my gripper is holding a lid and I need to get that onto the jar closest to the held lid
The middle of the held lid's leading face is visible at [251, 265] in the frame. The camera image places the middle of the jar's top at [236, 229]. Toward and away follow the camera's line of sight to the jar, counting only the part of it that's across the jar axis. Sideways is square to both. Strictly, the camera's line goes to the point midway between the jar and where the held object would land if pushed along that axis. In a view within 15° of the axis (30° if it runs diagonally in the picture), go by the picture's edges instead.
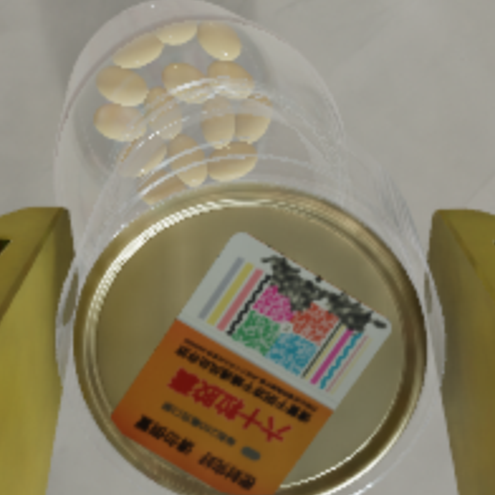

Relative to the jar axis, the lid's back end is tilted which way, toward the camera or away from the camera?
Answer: Away

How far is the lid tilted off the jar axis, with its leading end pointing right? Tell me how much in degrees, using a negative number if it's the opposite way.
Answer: 15

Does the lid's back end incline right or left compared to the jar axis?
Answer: Left

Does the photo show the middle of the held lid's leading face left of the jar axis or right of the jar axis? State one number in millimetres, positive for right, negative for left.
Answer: -0.3

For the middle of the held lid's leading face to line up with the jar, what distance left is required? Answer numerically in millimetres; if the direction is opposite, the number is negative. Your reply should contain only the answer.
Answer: -0.3
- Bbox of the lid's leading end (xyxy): [85, 106, 418, 416]
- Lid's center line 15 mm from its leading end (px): [248, 353]
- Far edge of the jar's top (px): [292, 343]
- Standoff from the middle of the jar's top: 12.3 mm
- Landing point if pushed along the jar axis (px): [234, 230]
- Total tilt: 16°
